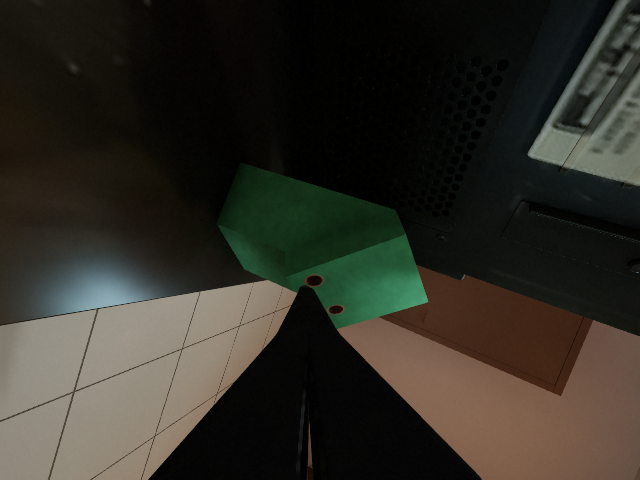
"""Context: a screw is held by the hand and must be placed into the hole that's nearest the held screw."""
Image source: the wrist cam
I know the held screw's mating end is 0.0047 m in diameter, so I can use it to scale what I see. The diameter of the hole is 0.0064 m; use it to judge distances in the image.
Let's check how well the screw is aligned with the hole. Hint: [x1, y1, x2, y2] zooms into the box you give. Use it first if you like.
[250, 250, 350, 350]
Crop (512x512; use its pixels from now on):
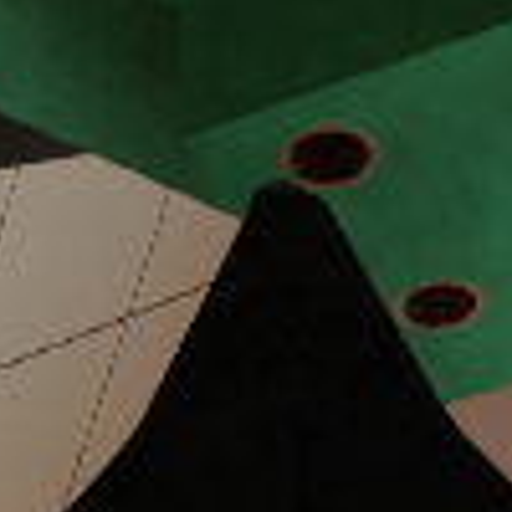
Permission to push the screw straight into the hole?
No. Tilt the screw's back end 19 degrees further from the camera, pivoting on its leading end. Move the screw 3.9 mm to the right and 1.9 mm nearer to the camera. Then slide it straight in.
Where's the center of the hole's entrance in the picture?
(328, 157)
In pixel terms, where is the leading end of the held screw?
(281, 202)
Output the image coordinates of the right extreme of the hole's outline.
(370, 154)
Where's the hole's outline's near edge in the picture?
(327, 130)
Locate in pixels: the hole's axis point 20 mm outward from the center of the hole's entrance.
(345, 387)
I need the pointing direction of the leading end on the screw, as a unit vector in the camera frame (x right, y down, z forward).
[-0.05, -0.40, 0.91]
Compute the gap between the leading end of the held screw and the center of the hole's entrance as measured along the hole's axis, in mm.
2.6 mm
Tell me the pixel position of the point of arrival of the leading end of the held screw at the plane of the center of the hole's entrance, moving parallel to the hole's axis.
(279, 175)
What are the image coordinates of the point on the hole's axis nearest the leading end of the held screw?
(330, 183)
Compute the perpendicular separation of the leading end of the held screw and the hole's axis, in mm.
4.3 mm
